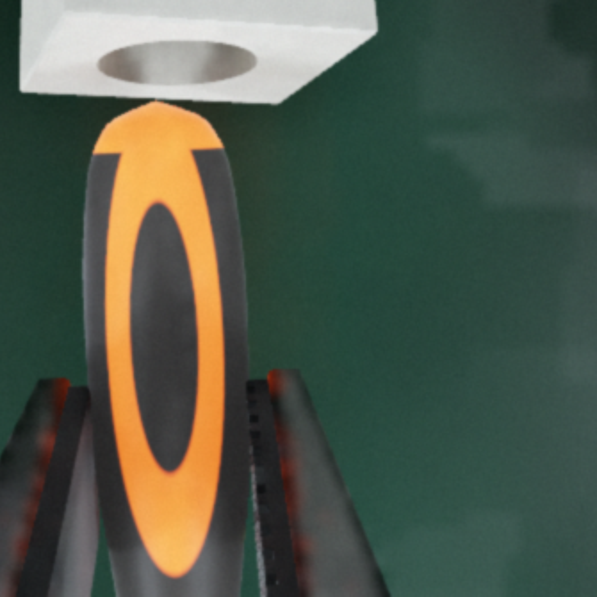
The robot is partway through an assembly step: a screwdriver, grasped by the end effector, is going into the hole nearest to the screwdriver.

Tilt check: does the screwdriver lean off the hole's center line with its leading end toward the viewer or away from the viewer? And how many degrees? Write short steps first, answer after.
If it were straight, the screwdriver would be seen about 76° from end-on
It's seen about 88° from end-on
Its back end leans 88 - 76 = 12° away from the viewer, so its leading end points toward the viewer
Answer: toward, 12 deg
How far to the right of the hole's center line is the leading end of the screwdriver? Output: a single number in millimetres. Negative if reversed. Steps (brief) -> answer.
Leading end at (155, 100), hole at (177, 64)
Gap along the axis ≈ 6.1 mm
Pushed straight in, it lands at (154, 59)
Its miss has a component of 22.2 px to the left
Scale that way ≈ 6.89 px/mm
Offset = 22.2 / 6.89 = 3.2 mm
Answer: -3.2
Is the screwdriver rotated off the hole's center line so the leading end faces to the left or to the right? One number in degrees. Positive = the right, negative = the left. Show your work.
Leading end at (155, 100)
50 mm back along its center line: (172, 479)
If it were straight, that would be at (164, 492)
The difference has a component of 7.8 px to the right
At about 7.73 px/mm, that's 7.8 / 7.73 = 1.0 mm
Its back end leans asin(1.0 / 50) = 1° that way, so its leading end points to the left
Answer: -1
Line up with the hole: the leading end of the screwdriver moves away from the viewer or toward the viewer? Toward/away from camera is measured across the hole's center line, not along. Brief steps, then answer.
Leading end at (155, 100), hole at (177, 64)
Gap along the axis ≈ 6.1 mm
Pushed straight in, it lands at (154, 59)
Its miss has a component of 5.5 px toward the viewer
Scale that way ≈ 1.94 px/mm
Offset = 5.5 / 1.94 = 2.8 mm
Answer: away
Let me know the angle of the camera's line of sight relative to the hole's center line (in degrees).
74 deg
